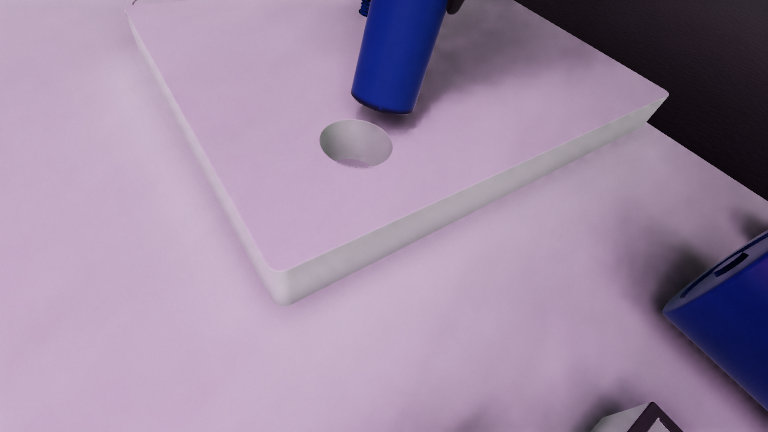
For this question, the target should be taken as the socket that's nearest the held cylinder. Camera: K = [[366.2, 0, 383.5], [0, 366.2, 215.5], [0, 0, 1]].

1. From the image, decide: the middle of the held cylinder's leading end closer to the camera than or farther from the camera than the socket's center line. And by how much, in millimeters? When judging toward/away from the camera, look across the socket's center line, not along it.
8.2 mm farther
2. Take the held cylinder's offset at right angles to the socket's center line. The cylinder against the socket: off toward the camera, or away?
away
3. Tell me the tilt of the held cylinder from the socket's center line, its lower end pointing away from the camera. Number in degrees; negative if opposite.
-16.1
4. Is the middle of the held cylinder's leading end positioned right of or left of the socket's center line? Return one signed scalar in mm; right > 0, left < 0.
4.5
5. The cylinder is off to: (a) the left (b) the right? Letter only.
b
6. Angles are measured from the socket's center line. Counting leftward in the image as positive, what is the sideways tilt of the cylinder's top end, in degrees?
-5.6°
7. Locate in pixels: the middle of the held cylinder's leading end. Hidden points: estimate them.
(382, 102)
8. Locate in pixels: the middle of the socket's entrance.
(356, 141)
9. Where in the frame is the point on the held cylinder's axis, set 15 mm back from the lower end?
(400, 35)
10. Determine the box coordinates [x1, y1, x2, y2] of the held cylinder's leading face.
[350, 89, 413, 116]
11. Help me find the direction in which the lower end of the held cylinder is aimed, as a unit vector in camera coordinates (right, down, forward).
[-0.27, 0.79, 0.55]
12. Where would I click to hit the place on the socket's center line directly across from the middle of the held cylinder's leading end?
(359, 119)
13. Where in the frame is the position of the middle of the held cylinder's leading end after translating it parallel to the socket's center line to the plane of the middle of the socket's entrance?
(378, 123)
